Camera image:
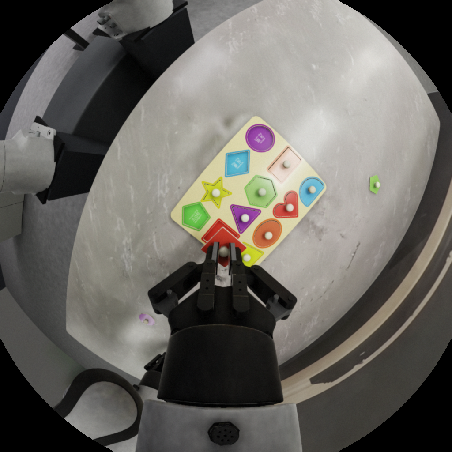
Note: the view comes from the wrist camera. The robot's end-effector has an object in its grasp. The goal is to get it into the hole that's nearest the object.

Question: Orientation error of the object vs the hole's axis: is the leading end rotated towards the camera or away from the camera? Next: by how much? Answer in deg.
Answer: Can't tell exactly from this view: probably between 17° towards and 10° away. I'd look again from closer, or from another side.

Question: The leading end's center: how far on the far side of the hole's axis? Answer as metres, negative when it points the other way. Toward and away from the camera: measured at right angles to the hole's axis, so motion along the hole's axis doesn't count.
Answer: -0.012

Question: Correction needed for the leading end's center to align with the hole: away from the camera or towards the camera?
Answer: Away

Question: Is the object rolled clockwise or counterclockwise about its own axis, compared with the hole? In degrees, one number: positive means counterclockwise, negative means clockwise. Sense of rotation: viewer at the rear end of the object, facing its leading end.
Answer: -2

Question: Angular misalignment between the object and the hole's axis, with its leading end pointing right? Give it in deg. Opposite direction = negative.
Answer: +1

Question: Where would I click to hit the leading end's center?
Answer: (223, 247)

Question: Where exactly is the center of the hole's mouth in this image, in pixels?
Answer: (220, 237)

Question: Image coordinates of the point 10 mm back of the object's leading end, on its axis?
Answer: (223, 251)

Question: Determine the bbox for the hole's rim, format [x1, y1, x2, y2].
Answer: [202, 219, 238, 253]

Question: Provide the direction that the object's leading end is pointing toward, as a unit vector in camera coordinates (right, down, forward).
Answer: [0.00, -0.39, 0.92]

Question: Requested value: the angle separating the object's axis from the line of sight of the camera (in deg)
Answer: 30

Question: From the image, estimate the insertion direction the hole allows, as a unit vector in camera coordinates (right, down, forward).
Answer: [-0.01, -0.27, 0.96]

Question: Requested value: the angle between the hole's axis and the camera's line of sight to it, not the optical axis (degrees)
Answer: 19

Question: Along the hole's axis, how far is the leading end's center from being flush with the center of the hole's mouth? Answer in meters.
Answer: Unclear from this far: about 0.051 to 0.082 m. A closer look would help.

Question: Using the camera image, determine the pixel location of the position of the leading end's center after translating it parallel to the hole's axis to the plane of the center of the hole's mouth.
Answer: (223, 231)

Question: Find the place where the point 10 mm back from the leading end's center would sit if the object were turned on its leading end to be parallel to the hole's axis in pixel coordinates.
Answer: (223, 250)
